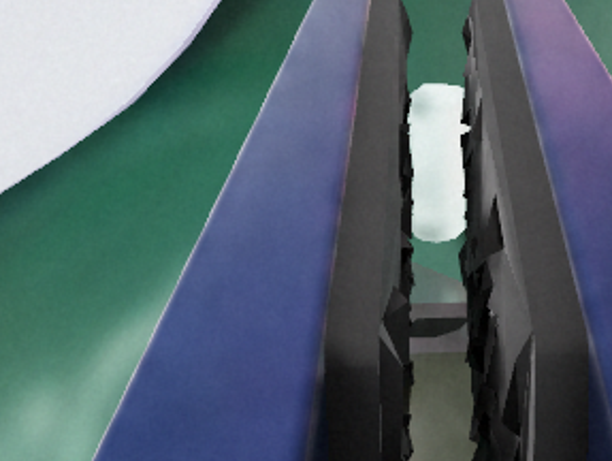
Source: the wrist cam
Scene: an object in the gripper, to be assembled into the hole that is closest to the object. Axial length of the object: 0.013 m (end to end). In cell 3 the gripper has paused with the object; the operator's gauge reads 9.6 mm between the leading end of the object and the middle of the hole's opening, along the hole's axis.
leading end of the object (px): (440, 237)
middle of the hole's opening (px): (438, 327)
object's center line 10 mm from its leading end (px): (440, 123)
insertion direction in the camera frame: [0.03, 0.89, 0.45]
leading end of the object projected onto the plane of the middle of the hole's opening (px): (440, 337)
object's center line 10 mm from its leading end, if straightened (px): (440, 123)

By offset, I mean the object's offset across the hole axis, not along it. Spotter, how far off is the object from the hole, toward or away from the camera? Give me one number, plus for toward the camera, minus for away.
+1.8 mm

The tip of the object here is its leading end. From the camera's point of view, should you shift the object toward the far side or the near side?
The far side

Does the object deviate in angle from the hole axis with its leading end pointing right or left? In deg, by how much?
0°
